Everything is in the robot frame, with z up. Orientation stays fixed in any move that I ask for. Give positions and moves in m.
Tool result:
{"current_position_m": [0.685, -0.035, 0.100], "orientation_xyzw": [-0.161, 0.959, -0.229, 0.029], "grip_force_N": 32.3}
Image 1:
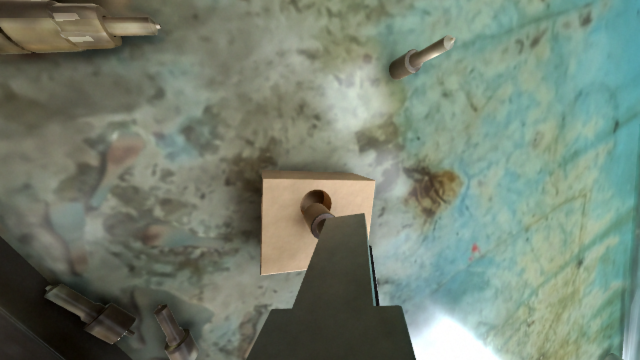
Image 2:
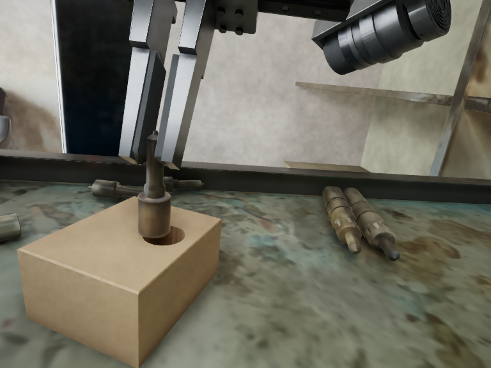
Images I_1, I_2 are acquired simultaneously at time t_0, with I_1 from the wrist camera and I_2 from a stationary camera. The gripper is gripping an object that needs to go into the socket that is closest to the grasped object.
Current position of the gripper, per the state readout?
[0.685, -0.035, 0.100]
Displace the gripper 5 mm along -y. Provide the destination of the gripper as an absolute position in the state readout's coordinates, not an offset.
[0.685, -0.040, 0.100]
